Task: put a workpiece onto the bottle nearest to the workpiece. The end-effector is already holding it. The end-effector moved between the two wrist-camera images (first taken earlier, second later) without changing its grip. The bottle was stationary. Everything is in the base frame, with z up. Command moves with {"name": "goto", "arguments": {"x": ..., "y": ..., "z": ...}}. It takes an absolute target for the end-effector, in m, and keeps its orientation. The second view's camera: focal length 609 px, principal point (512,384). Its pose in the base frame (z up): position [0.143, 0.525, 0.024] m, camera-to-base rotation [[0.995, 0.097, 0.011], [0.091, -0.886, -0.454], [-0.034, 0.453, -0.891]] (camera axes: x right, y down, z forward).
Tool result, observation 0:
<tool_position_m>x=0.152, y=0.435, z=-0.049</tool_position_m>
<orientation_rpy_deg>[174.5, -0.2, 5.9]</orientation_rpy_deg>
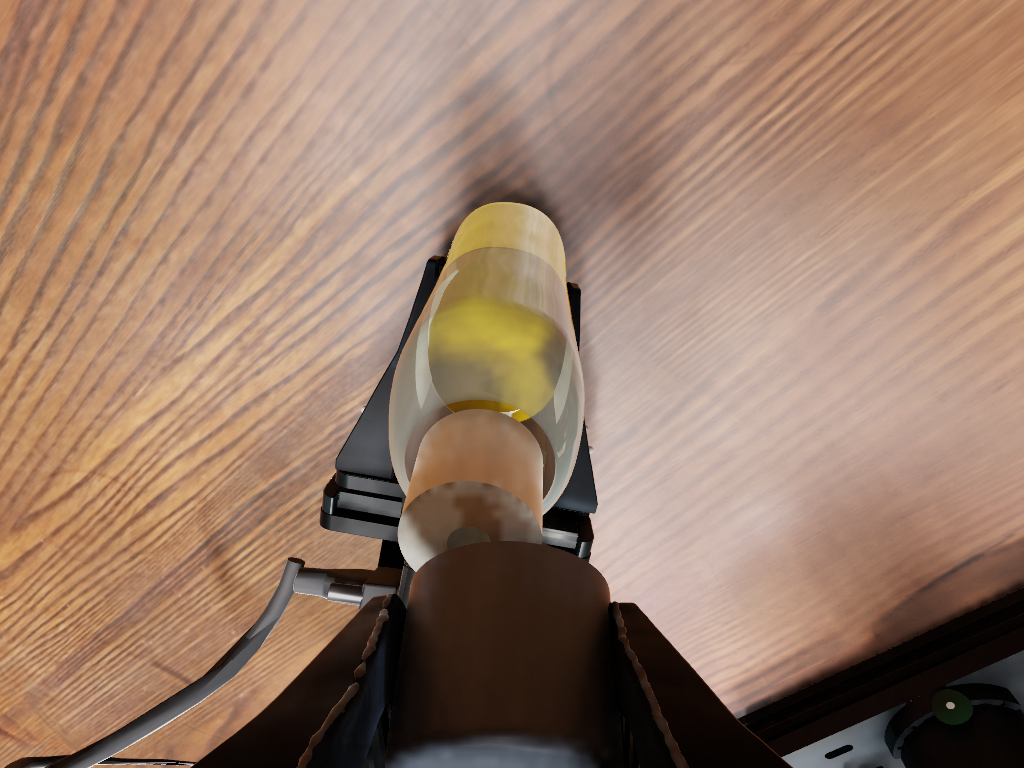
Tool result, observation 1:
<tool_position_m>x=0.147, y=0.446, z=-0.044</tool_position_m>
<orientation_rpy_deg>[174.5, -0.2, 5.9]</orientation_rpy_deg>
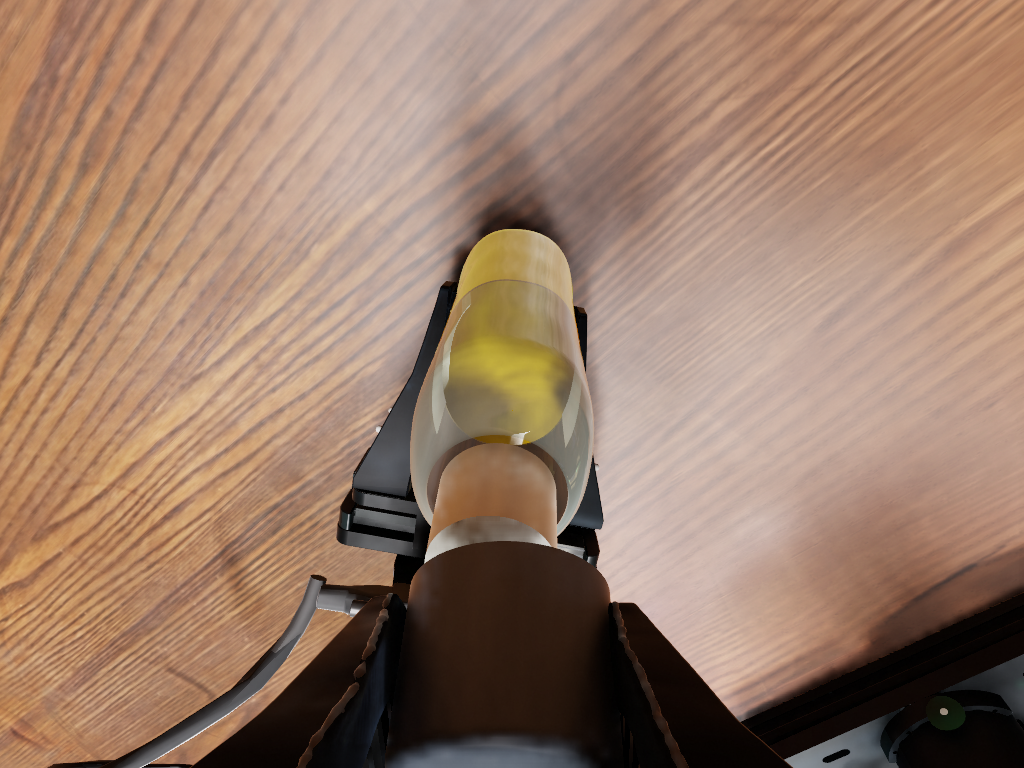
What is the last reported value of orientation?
[174.5, -0.2, 5.9]
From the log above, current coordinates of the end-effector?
x=0.147, y=0.446, z=-0.044
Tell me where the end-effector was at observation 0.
x=0.152, y=0.435, z=-0.049
